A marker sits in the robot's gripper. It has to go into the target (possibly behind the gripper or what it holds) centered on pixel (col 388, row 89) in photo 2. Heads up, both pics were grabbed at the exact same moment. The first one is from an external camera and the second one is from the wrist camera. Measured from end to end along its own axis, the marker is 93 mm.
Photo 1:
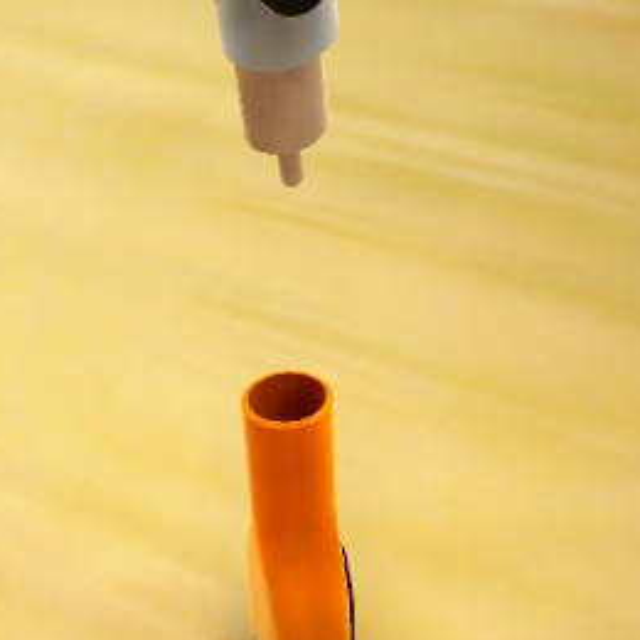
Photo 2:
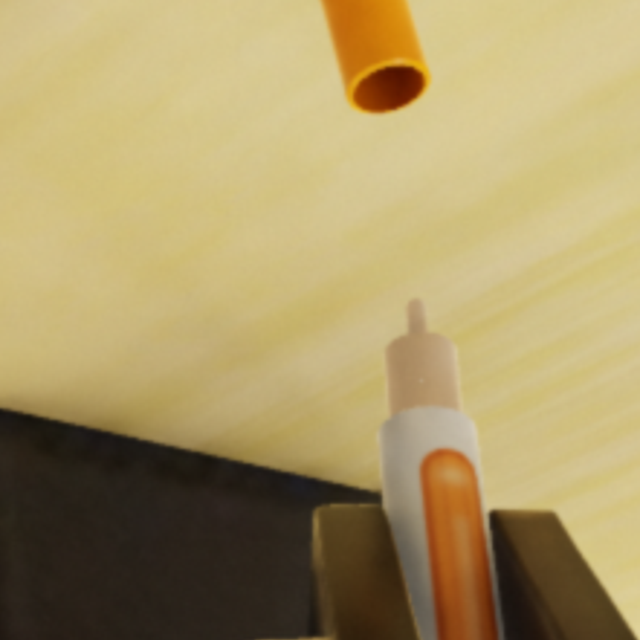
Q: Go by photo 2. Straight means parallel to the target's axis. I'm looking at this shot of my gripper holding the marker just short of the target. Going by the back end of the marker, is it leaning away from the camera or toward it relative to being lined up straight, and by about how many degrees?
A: Toward the camera, 8.8°
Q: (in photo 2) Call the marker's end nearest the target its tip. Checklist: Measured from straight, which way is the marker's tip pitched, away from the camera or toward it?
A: The tip is pitched 8.8° away from the camera.
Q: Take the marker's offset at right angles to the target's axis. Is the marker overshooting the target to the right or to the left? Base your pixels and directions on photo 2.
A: left
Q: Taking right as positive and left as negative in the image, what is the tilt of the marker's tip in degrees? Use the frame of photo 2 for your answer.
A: 7.4°
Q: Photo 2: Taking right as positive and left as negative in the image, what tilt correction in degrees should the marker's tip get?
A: -7.4°
